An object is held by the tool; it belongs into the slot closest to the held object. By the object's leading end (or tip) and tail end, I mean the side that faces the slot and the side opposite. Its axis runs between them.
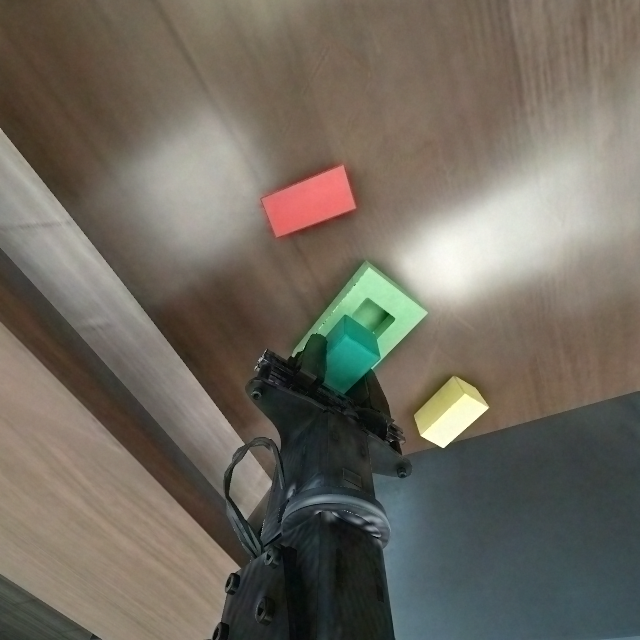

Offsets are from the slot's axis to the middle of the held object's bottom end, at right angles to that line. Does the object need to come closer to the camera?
Yes.
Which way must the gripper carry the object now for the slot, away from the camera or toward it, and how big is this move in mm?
Toward the camera, 2 mm.
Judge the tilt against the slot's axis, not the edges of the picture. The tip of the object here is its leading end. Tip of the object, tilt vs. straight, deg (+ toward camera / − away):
4°
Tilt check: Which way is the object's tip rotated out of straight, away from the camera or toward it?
The tip is rotated 4° toward the camera.
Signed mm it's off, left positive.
17 mm
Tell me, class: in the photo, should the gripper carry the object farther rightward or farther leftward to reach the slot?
It should carry it farther rightward.
